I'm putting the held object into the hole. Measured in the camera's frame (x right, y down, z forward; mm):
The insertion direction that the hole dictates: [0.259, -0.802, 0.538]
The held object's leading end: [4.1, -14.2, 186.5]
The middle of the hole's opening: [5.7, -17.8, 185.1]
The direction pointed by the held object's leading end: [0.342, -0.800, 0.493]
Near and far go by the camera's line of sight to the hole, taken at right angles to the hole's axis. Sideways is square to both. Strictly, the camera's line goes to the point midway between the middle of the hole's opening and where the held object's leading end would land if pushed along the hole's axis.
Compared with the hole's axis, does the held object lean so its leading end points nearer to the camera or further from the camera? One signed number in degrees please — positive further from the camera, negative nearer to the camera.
-3
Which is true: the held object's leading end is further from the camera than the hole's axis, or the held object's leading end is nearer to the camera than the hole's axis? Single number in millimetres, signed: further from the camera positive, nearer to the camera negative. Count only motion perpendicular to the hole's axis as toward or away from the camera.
3.3
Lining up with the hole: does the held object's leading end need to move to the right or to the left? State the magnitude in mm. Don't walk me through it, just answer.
0.4 mm right
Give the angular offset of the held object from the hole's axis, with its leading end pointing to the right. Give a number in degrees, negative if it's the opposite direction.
5
